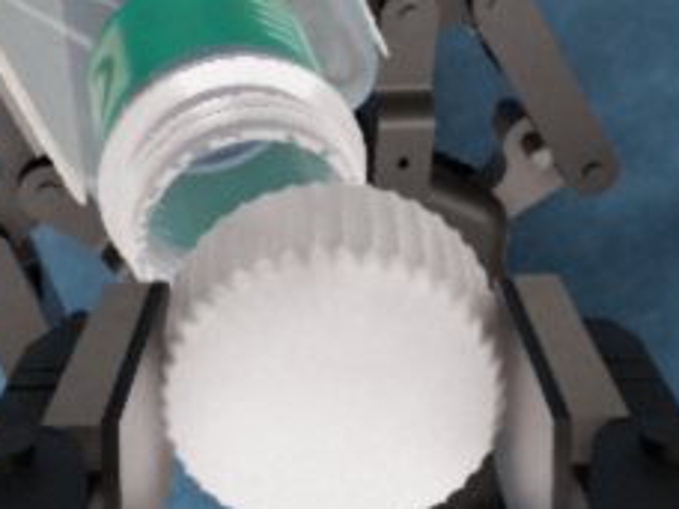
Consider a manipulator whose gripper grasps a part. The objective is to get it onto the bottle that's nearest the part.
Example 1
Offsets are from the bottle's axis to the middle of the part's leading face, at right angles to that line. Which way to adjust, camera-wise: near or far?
Far.
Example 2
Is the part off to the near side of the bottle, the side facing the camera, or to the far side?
near
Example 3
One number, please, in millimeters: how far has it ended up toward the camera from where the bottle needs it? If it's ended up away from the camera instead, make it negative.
+2.2 mm
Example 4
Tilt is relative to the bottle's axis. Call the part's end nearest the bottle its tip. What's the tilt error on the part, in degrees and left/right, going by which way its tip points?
12° right
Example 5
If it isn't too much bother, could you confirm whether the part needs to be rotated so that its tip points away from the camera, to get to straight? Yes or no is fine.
No
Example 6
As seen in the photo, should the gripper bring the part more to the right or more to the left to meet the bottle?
It should bring it more to the left.
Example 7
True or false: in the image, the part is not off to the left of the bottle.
True
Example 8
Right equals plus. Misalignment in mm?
5.0 mm
